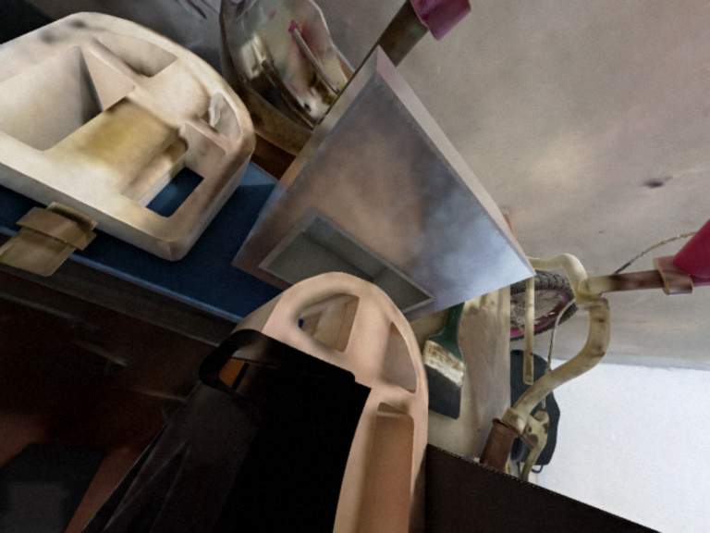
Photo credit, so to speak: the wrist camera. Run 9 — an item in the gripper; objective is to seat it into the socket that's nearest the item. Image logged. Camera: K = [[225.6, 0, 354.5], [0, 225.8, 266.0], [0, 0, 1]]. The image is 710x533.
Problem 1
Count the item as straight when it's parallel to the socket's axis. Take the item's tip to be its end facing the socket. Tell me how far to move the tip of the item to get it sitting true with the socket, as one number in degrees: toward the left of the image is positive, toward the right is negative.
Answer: 9°
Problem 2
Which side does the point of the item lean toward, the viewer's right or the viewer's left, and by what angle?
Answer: The viewer's right, 9°
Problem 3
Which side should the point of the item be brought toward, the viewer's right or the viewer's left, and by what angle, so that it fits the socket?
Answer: The viewer's left, 9°
